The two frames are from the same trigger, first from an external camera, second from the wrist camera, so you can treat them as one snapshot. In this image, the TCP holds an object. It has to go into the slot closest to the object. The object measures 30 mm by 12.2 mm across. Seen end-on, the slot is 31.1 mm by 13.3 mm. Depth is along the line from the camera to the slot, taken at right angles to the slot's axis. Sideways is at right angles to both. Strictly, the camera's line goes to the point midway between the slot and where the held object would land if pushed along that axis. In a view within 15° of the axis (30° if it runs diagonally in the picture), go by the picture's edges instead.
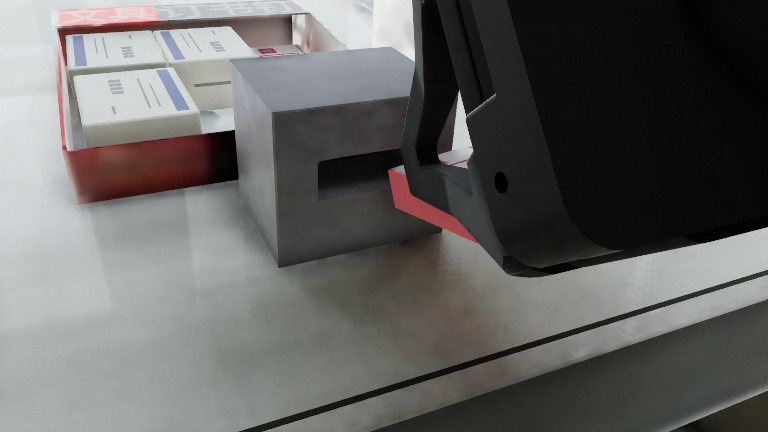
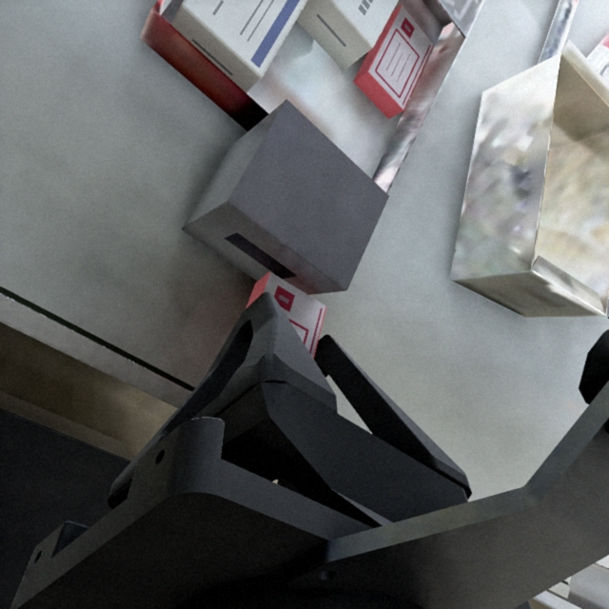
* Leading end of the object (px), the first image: [434, 175]
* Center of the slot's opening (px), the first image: [366, 173]
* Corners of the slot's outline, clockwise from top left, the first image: [317, 160], [413, 146], [410, 184], [317, 201]
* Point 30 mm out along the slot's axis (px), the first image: [412, 222]
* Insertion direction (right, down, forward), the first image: [-0.43, -0.49, 0.76]
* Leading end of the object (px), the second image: [291, 294]
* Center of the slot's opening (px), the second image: [261, 257]
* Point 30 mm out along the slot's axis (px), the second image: [227, 321]
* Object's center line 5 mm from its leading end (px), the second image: [288, 303]
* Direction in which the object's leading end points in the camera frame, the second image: [0.23, -0.80, 0.55]
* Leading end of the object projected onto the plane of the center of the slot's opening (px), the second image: [296, 284]
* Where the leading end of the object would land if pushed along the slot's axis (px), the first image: [426, 168]
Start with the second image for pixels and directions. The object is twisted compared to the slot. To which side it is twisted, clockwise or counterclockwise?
Counterclockwise
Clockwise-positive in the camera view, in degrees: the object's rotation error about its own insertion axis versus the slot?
-7°
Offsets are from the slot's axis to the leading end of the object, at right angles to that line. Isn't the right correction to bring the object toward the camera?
Yes
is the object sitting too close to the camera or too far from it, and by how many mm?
too far from the camera, 9.7 mm
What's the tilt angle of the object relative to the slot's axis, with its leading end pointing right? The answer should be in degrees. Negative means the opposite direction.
-6
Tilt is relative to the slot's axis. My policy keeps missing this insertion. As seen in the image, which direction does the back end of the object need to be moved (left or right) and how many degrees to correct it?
Left, 6 degrees
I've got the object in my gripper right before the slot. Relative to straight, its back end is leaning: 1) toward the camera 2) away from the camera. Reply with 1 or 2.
1
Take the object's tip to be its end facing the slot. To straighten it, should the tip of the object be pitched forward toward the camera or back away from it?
The tip should be pitched forward toward the camera.
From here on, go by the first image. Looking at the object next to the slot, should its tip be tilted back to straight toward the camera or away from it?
Its tip should be tilted back toward the camera.
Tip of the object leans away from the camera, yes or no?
Yes
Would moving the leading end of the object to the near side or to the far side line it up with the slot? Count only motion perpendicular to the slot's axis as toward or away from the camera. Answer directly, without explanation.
Near side
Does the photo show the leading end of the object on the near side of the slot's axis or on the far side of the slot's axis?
Far side
